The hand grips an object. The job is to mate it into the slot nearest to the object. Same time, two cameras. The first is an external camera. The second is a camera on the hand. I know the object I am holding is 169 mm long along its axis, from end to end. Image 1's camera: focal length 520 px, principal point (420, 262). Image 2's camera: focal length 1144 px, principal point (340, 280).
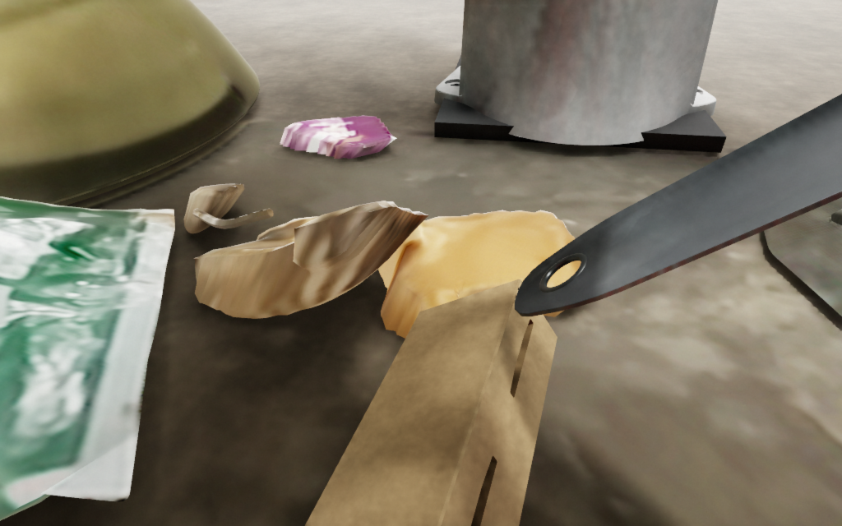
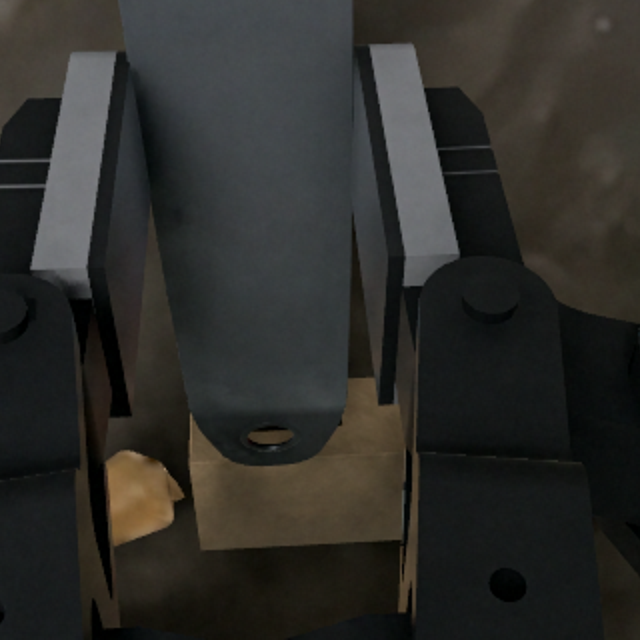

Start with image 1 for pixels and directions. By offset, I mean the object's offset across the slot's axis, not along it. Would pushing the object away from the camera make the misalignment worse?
No
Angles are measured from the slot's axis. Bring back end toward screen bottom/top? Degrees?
Toward screen bottom, 7°
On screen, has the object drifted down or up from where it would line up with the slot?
Up
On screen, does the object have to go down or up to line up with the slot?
Down
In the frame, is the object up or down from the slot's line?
It's up from the line in the frame.
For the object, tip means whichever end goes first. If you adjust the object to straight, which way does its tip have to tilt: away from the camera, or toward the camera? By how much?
Toward the camera, 4 degrees
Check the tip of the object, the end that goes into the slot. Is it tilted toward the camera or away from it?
Away from it
